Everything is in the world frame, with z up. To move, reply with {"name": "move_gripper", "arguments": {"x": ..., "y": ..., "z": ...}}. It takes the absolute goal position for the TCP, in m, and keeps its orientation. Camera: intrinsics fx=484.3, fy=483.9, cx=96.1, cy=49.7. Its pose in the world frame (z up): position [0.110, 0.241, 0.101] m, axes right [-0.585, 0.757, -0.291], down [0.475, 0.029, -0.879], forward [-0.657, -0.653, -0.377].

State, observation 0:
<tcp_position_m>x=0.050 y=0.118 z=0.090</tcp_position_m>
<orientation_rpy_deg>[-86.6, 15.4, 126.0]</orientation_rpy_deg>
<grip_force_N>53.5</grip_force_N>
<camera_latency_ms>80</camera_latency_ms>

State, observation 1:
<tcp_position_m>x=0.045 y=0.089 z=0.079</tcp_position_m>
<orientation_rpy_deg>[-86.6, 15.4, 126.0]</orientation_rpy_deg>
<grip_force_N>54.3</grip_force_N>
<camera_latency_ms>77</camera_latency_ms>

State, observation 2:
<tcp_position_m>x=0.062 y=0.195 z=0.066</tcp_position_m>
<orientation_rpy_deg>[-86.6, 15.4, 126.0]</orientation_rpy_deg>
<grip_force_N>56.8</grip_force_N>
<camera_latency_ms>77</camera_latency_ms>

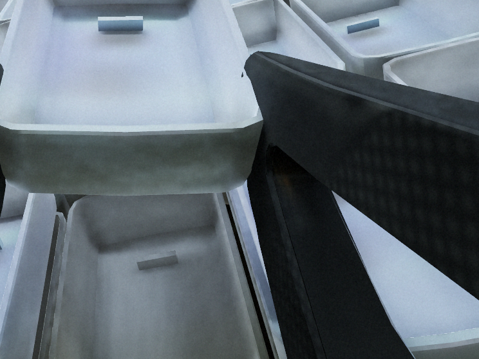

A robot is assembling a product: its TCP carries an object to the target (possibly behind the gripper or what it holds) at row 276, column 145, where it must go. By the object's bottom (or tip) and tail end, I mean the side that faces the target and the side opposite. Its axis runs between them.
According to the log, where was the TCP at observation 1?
x=0.045 y=0.089 z=0.079
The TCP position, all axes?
x=0.062 y=0.195 z=0.066
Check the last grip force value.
56.8 N
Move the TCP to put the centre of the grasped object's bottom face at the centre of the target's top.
{"name": "move_gripper", "arguments": {"x": 0.076, "y": 0.198, "z": 0.028}}
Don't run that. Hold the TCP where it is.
{"name": "move_gripper", "arguments": {"x": 0.062, "y": 0.195, "z": 0.066}}
